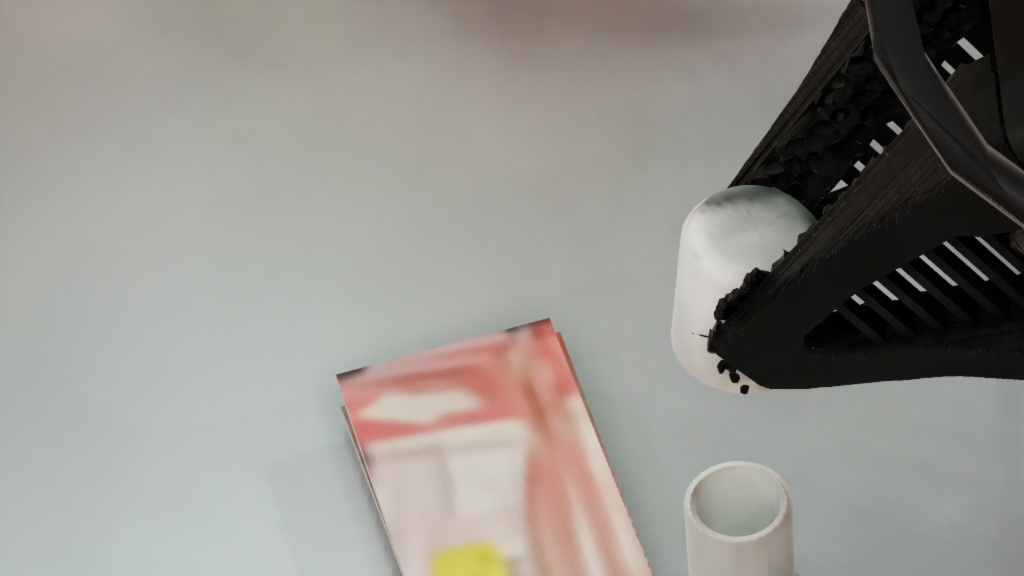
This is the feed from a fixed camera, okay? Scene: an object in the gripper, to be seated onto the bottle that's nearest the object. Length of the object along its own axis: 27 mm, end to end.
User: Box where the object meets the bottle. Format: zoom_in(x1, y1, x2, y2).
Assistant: zoom_in(564, 116, 1024, 576)
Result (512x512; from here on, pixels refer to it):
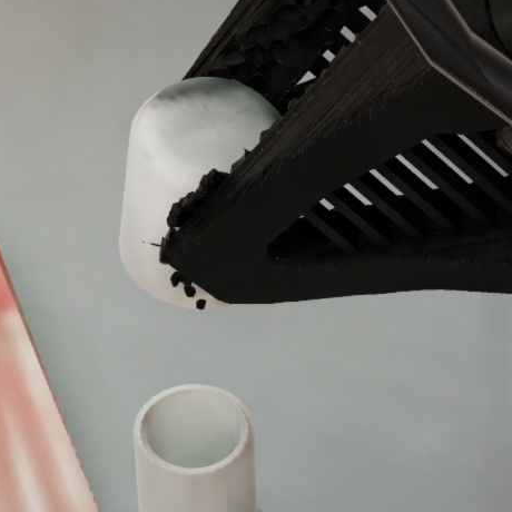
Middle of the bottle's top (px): x=193, y=430
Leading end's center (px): x=197, y=248
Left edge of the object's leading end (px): x=119, y=247
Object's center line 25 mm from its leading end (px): x=210, y=136
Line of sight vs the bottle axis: 39 degrees
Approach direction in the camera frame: [0.08, 0.67, 0.74]
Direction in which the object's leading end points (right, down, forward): [-0.03, 0.66, 0.75]
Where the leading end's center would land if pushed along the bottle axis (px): x=205, y=413
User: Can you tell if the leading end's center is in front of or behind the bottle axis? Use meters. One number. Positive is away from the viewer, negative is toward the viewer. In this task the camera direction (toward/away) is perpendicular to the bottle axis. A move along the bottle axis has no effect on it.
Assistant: 0.0034
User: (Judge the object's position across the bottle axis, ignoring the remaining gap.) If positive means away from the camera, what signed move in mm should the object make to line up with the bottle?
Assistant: -3.4 mm
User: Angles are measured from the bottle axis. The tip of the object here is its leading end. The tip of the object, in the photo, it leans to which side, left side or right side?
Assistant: left
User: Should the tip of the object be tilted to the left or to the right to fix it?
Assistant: The tip should be tilted to the right.
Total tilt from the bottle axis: 6 degrees
